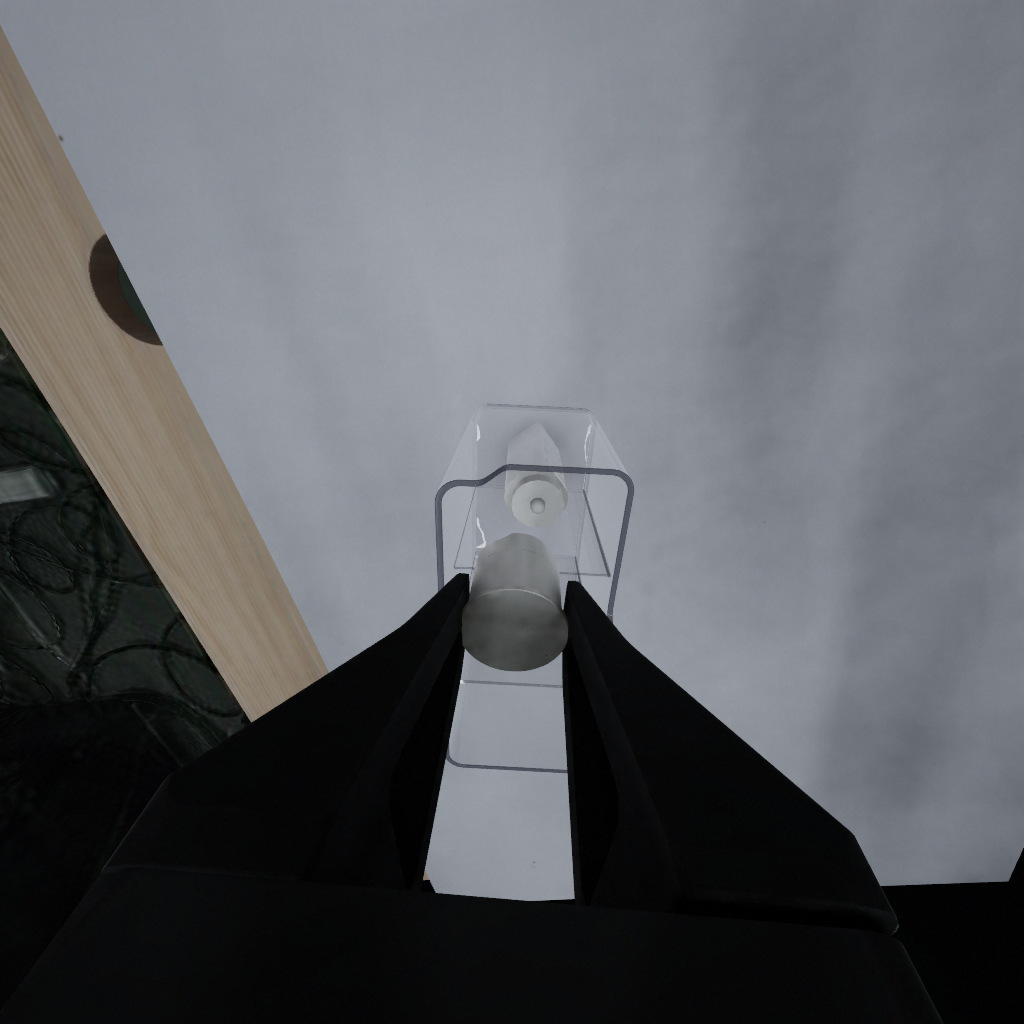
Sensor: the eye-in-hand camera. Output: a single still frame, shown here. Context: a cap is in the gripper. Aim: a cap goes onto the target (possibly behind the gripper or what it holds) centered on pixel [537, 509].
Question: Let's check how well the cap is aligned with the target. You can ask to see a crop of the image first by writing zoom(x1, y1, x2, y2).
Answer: zoom(410, 470, 610, 670)
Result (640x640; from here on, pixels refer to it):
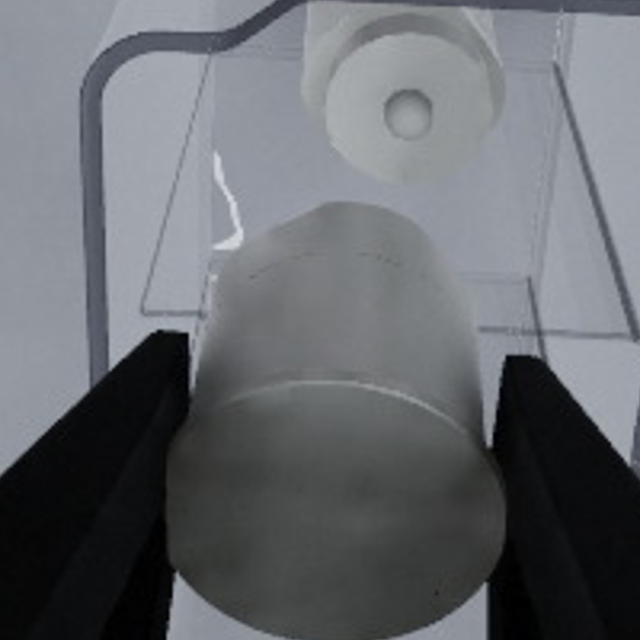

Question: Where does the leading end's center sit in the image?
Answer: [343, 314]

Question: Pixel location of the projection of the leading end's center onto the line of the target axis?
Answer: [416, 291]

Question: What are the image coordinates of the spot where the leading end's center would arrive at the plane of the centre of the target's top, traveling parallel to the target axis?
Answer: [349, 145]

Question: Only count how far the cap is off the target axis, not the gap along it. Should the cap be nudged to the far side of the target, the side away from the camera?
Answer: No

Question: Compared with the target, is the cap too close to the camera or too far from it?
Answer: Too far

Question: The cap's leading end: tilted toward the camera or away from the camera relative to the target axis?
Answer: toward

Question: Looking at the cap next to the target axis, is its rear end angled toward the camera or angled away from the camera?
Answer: away

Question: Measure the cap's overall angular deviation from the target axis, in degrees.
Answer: 3 deg
